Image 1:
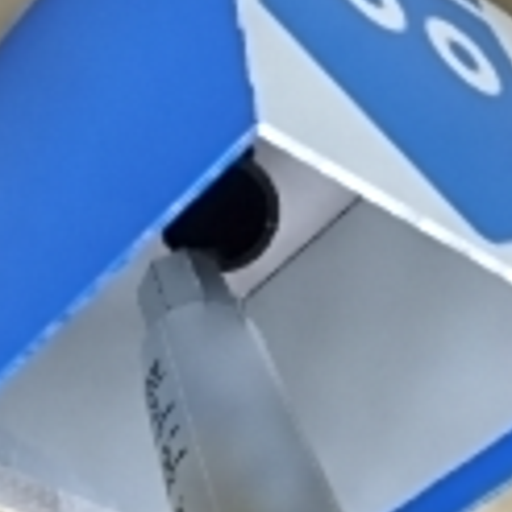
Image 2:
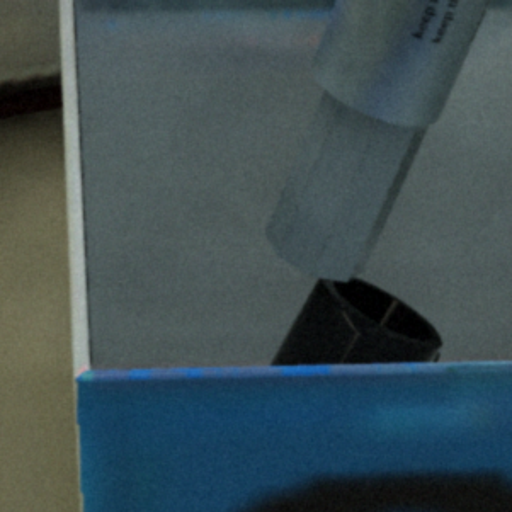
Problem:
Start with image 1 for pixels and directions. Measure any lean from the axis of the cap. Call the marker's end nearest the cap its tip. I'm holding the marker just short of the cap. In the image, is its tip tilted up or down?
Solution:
Up
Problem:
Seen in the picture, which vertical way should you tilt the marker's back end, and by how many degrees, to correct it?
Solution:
Up, 14°
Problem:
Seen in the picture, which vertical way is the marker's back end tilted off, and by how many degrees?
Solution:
Down, 14°
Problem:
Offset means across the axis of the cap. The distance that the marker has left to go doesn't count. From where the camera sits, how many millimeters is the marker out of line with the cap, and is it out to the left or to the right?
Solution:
7.0 mm, to the left
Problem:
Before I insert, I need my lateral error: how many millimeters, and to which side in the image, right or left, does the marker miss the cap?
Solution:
7.0 mm, left
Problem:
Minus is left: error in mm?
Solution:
-7.0 mm
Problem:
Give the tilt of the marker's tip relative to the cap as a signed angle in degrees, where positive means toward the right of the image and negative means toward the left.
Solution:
-2°
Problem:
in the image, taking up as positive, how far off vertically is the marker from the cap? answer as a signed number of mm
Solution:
-14.0 mm
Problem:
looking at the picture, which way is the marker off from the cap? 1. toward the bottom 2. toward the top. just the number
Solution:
1
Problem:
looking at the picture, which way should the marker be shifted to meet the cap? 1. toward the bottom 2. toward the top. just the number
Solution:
2
